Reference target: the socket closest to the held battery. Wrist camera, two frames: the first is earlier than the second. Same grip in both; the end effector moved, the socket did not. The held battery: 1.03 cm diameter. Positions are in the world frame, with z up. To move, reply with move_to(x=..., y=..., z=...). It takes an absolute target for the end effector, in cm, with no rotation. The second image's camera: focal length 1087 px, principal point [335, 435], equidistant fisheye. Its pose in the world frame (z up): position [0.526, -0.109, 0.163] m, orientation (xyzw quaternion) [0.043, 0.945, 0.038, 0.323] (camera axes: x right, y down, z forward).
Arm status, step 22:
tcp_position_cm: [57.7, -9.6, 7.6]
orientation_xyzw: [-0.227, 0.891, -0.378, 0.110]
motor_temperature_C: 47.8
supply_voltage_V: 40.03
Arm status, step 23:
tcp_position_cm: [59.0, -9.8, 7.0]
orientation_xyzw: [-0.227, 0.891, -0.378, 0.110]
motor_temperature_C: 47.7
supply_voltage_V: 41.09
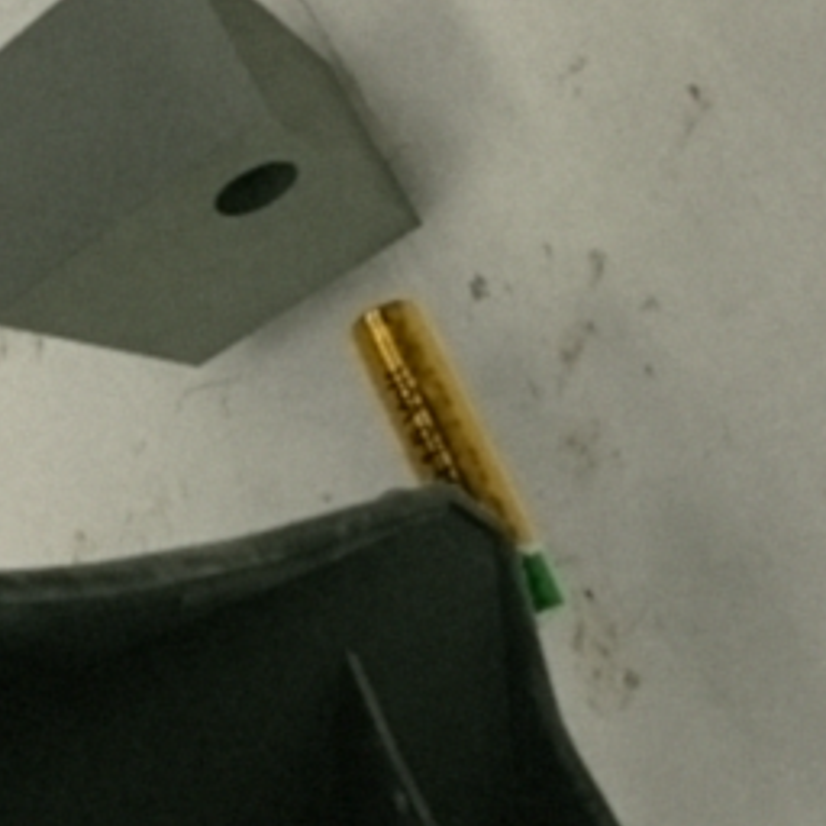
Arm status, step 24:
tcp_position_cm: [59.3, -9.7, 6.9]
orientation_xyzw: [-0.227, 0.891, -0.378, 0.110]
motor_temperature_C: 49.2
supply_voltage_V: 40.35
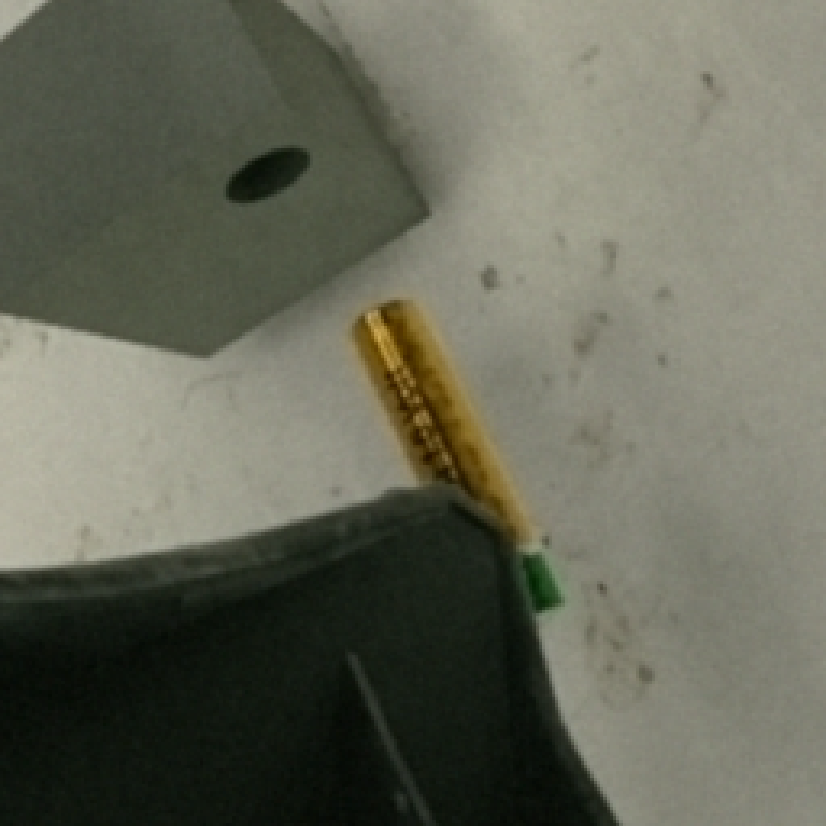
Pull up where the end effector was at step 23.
[59.0, -9.8, 7.0]
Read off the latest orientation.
[-0.227, 0.891, -0.378, 0.110]
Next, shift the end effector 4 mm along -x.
move_to(x=58.9, y=-9.7, z=6.9)
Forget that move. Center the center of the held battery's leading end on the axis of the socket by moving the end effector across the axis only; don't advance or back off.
move_to(x=59.8, y=-9.5, z=6.9)
